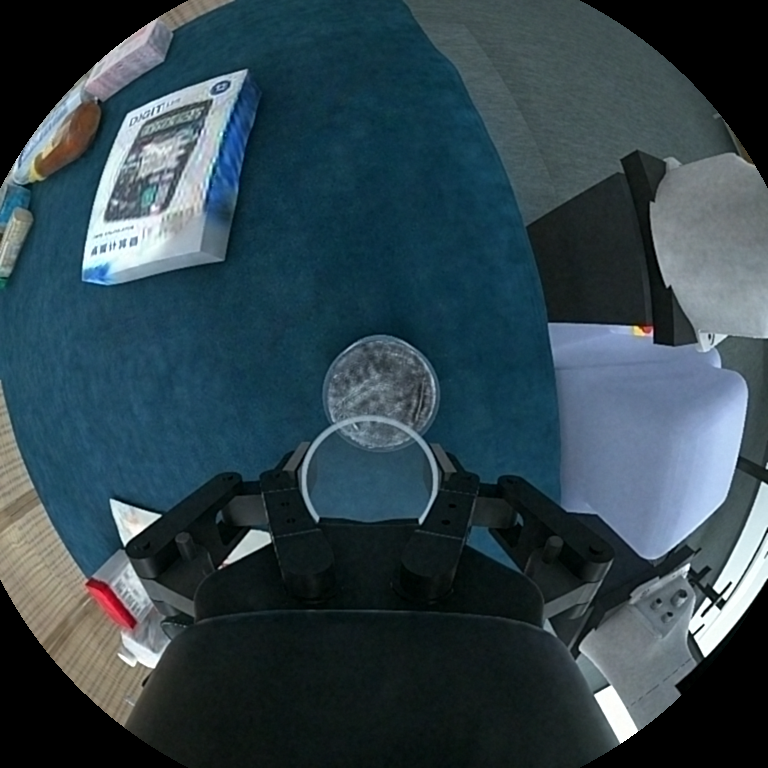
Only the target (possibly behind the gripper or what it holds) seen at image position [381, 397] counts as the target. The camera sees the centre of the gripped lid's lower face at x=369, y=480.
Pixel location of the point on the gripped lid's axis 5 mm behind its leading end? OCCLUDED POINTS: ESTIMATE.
x=369, y=483
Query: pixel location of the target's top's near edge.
x=383, y=337
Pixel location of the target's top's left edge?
x=321, y=396
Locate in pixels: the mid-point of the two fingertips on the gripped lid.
x=370, y=462
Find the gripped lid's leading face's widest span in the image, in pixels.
131
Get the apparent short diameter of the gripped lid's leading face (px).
124
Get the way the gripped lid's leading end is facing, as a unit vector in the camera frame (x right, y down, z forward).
[-0.04, 0.06, 1.00]
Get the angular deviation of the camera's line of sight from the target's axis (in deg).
14
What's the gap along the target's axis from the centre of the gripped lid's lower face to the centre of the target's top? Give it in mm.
Can't tell exactly when looking along the axis: roughly 18 to 33 mm. A look from the side would settle it.
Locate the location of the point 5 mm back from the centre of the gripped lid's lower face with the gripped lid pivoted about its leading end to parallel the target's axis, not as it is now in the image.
x=369, y=485
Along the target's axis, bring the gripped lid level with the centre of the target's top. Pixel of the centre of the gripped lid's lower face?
x=370, y=459
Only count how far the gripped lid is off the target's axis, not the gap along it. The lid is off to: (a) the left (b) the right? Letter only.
a
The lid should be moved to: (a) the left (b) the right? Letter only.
b
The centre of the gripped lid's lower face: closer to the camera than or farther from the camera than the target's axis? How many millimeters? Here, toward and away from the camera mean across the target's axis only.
32.7 mm farther
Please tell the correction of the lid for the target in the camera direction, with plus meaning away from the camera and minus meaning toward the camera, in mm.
-32.7 mm
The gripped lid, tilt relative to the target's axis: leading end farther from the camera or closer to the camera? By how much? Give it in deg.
15° farther
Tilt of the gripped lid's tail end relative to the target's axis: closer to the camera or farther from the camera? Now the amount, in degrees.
15° closer
